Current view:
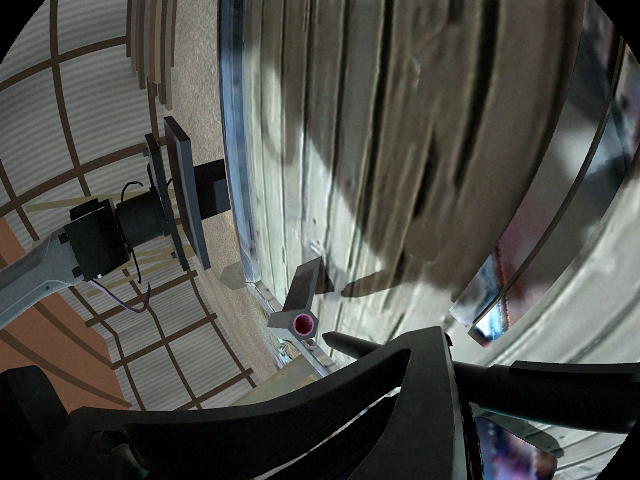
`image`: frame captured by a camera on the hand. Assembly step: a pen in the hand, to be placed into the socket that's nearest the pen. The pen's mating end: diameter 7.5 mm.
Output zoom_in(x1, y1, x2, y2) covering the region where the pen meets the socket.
zoom_in(280, 290, 380, 390)
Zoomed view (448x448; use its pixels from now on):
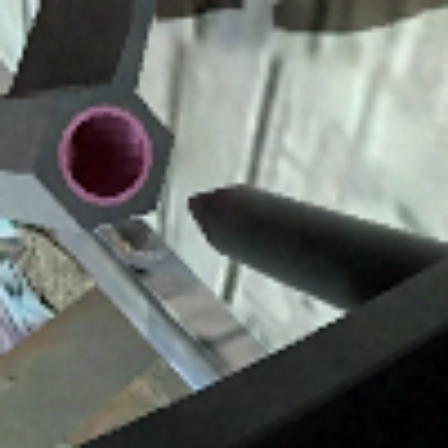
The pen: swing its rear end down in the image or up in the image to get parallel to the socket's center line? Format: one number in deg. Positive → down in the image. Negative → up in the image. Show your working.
Leading end at [190, 202]
30 mm back along its center line: [311, 248]
If it were straight, that would be at [358, 210]
The difference has a component of 37.4 px down in the image
At about 11.38 px/mm, that's 37.4 / 11.38 = 3.3 mm
Its rear end leans asin(3.3 / 30) = 6° that way, so its leading end points up in the image
Answer: -6
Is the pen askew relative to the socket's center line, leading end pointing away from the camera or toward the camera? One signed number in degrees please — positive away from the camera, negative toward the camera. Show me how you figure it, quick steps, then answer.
Leading end at [190, 202]
30 mm back along its center line: [311, 248]
If it were straight, that would be at [358, 210]
The difference has a component of 42.6 px toward the camera
At about 9.4 px/mm, that's 42.6 / 9.4 = 4.5 mm
Its rear end leans asin(4.5 / 30) = 9° that way, so its leading end points away from the camera
Answer: 9
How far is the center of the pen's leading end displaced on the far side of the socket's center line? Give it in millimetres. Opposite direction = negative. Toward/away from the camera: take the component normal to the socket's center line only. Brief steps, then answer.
Leading end at [190, 202], socket at [106, 155]
Gap along the axis ≈ 1.2 mm
Pushed straight in, it lands at [185, 201]
Its miss has a component of 81.3 px away from the camera
Scale that way ≈ 8.27 px/mm
Offset = 81.3 / 8.27 = 9.8 mm
Answer: 9.8
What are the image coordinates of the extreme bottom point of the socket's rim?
[104, 198]
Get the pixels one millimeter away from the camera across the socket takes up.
8.5
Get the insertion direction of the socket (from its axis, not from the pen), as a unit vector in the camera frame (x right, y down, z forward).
[-0.48, 0.29, 0.83]
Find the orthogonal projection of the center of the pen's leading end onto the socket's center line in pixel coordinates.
[110, 155]
